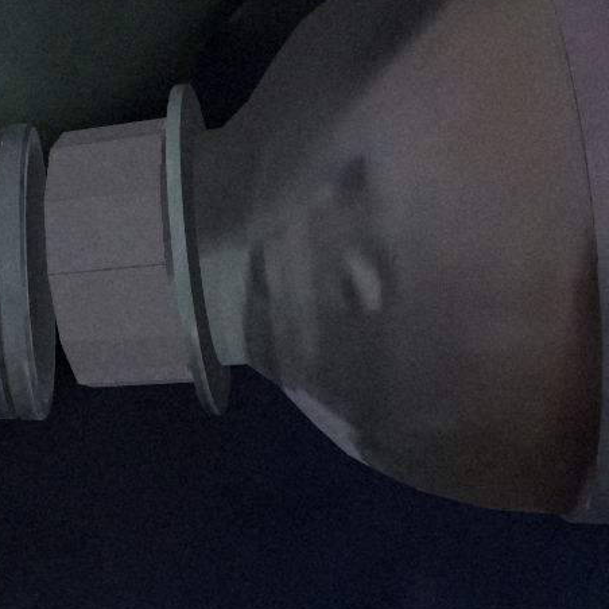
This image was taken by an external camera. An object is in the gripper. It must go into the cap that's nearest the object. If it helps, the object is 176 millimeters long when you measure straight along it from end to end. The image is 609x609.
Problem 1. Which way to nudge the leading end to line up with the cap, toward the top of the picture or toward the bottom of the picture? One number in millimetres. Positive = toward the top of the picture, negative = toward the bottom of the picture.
-1
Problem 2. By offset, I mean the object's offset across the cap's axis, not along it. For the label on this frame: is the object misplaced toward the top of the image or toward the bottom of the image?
Top
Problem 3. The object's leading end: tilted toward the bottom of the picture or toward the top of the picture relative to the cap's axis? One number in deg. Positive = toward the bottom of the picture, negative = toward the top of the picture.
2.9
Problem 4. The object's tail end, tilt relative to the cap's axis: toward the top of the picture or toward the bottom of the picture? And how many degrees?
2.9° up
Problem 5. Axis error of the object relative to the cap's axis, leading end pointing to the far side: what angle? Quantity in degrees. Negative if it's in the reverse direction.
9.3
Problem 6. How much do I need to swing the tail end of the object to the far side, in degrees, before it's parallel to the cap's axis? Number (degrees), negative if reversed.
9.3
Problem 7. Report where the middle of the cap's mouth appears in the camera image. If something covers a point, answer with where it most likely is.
(41, 270)
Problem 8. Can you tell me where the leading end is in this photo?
(78, 260)
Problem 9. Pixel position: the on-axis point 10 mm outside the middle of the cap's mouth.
(118, 266)
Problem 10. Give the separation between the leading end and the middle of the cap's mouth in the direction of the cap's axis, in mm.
5
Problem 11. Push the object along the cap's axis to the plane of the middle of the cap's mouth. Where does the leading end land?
(39, 262)
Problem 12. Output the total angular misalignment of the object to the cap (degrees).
9.8
